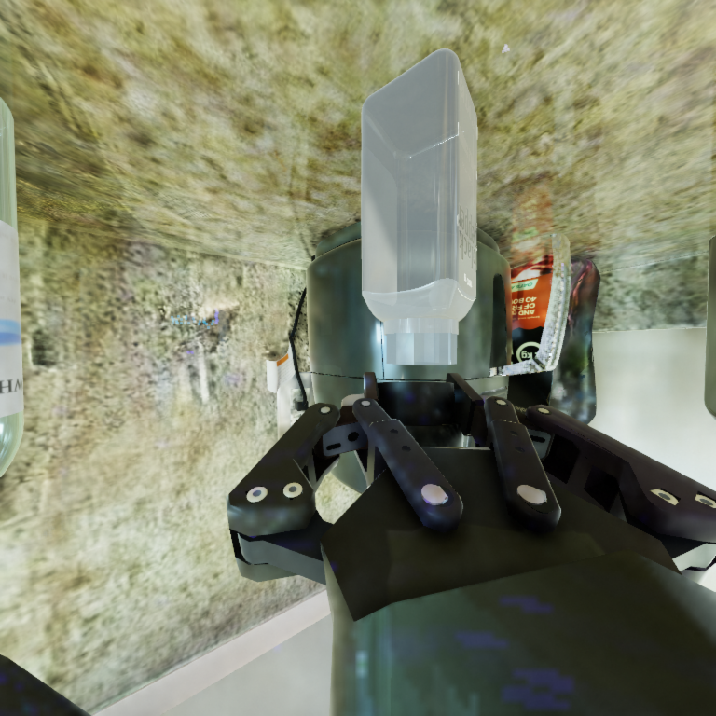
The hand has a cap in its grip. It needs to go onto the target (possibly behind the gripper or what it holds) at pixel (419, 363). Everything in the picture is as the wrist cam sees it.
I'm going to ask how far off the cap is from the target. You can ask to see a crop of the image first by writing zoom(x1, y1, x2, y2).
zoom(300, 340, 460, 500)
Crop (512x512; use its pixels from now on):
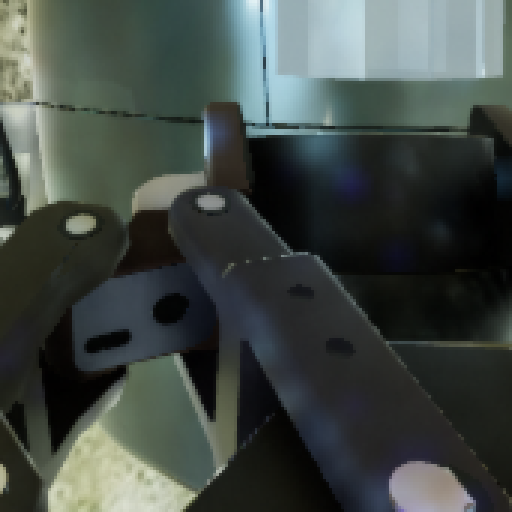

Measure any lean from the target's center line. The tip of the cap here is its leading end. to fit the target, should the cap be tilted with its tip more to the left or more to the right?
right

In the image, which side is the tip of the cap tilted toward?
Left

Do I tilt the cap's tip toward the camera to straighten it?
Yes.

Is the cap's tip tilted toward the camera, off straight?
No.

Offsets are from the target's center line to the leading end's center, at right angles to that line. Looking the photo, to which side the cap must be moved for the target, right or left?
Right

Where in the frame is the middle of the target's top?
(384, 73)

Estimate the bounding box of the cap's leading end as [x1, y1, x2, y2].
[237, 129, 492, 143]

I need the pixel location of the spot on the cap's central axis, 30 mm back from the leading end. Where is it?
(366, 302)

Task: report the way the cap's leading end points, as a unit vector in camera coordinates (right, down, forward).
[0.00, -0.99, 0.15]

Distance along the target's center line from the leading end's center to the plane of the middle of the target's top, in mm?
12.1 mm

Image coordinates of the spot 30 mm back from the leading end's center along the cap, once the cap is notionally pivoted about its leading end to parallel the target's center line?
(360, 296)

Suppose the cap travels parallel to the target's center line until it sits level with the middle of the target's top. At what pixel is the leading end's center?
(361, 73)
